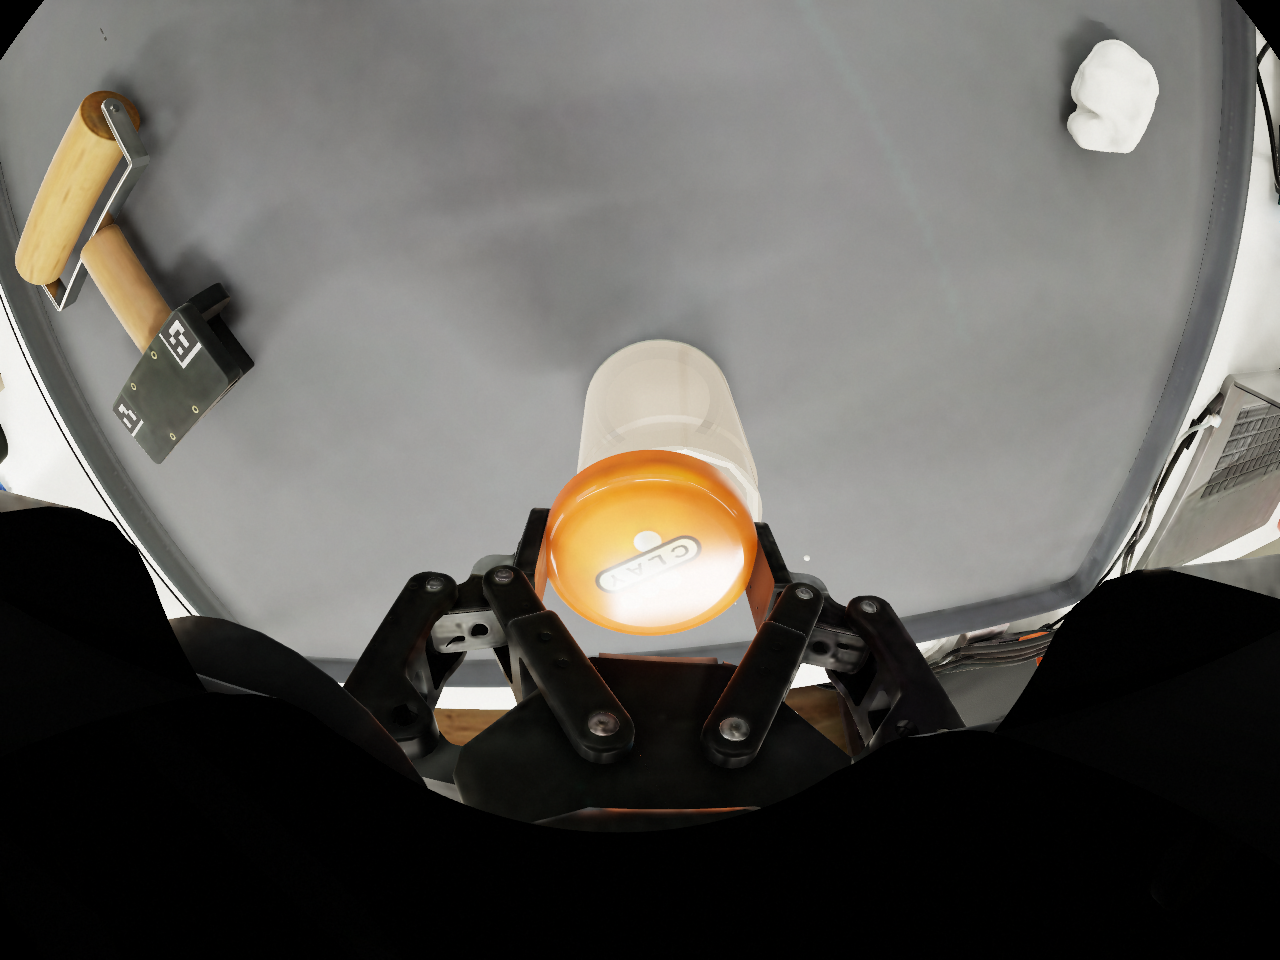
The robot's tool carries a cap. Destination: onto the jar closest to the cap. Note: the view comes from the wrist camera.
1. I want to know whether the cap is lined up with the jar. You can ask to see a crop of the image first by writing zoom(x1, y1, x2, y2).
zoom(500, 330, 880, 710)
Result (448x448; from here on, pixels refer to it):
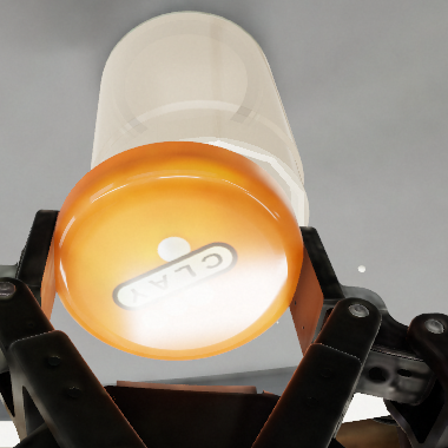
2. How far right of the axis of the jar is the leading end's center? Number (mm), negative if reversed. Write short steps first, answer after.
Leading end at (176, 248), jar at (201, 228)
Gap along the axis ≈ 7.4 mm
Pushed straight on, it lands at (175, 230)
Its miss has a component of 26.0 px left
Scale that way ≈ 3.28 px/mm
Offset = 26.0 / 3.28 = 7.9 mm
Answer: -7.9
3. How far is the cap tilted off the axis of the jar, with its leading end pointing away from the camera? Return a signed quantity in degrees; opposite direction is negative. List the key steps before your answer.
If it were straight, the cap would be seen about 45° from end-on
It's seen about 37° from end-on
Its rear end leans 45 - 37 = 8° toward the camera, so its leading end points away from the camera
Answer: 8
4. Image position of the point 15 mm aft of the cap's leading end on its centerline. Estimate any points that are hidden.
(178, 280)
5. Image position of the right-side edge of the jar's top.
(306, 219)
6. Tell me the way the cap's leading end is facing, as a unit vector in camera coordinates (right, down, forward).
[-0.01, -0.51, 0.86]
